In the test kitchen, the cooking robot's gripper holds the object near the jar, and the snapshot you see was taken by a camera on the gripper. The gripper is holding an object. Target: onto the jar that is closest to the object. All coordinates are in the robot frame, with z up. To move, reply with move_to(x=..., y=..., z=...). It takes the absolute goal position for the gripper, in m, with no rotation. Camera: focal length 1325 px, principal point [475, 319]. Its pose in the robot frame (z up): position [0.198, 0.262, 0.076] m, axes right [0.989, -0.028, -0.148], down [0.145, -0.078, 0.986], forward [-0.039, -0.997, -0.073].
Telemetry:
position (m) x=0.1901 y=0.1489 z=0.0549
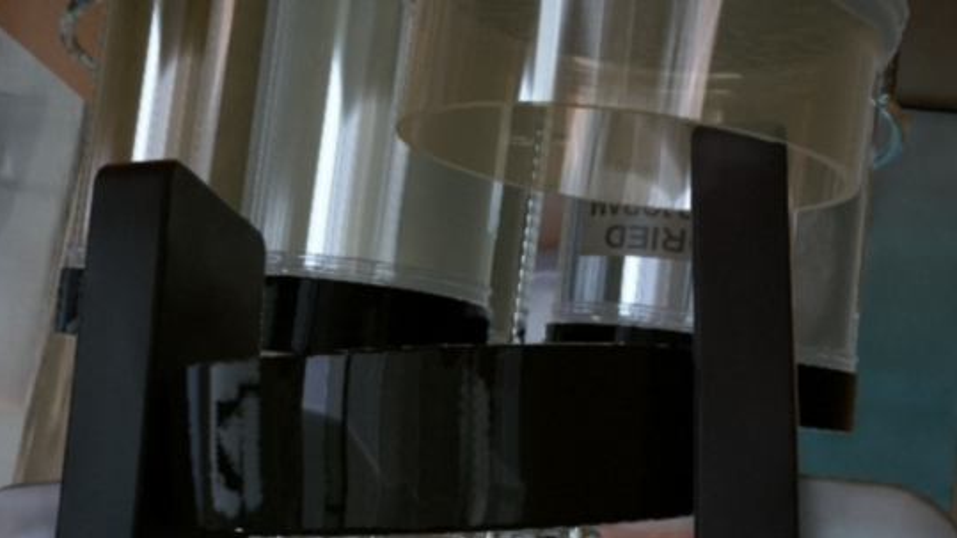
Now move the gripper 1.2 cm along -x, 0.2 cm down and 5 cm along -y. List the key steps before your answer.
Now at x=0.1901 y=0.1489 z=0.0549
Move by x=-0.0120 y=-0.0500 z=-0.0020
x: 0.1901 - 0.0120 = 0.1781
y: 0.1489 - 0.0500 = 0.0989
z: 0.0549 - 0.0020 = 0.0529
Answer: move_to(x=0.1781, y=0.0989, z=0.0529)
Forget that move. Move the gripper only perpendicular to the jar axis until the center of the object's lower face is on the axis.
move_to(x=0.2025, y=0.1466, z=0.0549)
